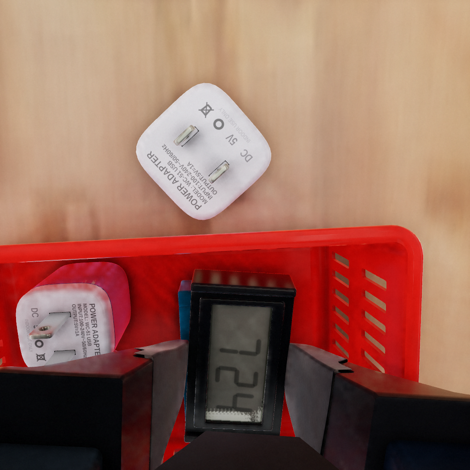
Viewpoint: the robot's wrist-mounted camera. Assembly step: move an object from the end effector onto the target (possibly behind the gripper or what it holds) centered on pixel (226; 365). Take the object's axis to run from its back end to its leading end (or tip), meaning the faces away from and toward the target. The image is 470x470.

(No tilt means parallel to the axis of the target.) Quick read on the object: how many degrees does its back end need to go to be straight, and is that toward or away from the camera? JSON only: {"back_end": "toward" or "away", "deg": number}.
{"back_end": "toward", "deg": 3}
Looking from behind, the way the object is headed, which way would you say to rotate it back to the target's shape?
Counterclockwise.
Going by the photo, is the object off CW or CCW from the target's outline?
It's off 5° CW.
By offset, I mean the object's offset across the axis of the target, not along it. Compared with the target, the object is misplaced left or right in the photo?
Right
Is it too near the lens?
Yes
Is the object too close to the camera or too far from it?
Too close
